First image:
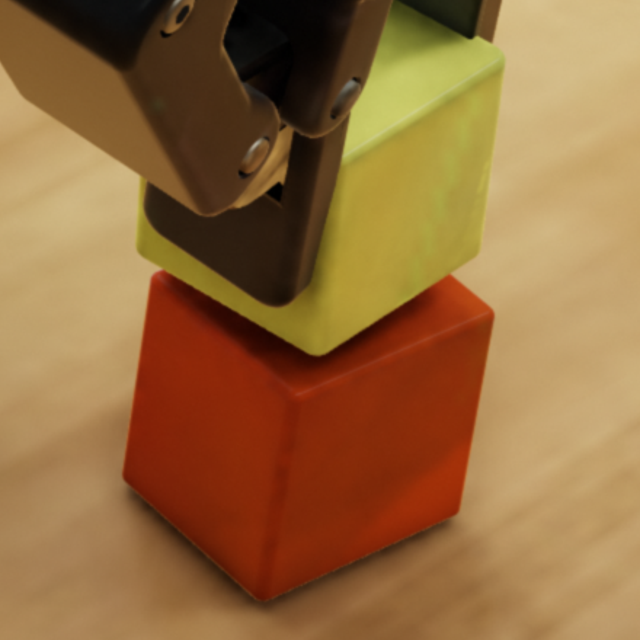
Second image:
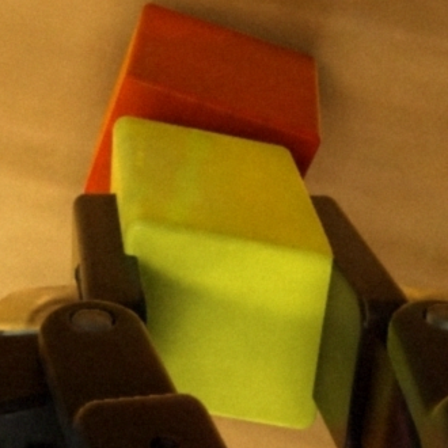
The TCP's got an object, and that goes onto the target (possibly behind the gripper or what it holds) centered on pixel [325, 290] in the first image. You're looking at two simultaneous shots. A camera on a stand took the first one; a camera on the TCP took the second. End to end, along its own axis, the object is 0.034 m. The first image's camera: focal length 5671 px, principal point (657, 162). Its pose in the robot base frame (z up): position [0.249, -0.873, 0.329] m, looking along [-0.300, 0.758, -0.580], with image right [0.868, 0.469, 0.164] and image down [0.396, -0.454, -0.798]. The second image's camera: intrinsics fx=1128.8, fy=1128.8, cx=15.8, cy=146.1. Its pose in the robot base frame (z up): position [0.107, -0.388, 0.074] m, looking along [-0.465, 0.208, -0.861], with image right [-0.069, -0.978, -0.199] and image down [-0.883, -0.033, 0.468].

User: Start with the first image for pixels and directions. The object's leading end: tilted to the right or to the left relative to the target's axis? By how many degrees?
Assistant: right, 3°

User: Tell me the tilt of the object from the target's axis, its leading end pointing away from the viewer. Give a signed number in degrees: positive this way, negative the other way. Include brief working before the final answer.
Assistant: If it were straight, the object would be seen about 53° from end-on
It's seen about 43° from end-on
Its rear end leans 53 - 43 = 10° toward the viewer, so its leading end points away from the viewer
Answer: 10

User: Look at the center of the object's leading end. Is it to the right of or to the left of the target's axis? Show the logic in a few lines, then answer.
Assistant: Leading end at (308, 251), target at (325, 290)
Gap along the axis ≈ 5.0 mm
Pushed straight on, it lands at (303, 284)
Its miss has a component of 22.8 px to the left
Scale that way ≈ 8.27 px/mm
Offset = 22.8 / 8.27 = 2.8 mm
Answer: left
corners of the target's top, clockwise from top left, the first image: (146, 269), (354, 188), (502, 311), (294, 398)
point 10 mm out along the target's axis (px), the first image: (336, 225)
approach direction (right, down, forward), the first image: [-0.16, 0.80, 0.58]
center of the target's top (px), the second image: (194, 178)
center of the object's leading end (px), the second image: (196, 208)
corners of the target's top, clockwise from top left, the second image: (125, 71), (324, 139), (257, 278), (74, 214)
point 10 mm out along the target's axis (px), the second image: (190, 210)
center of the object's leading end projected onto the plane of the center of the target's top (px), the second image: (198, 193)
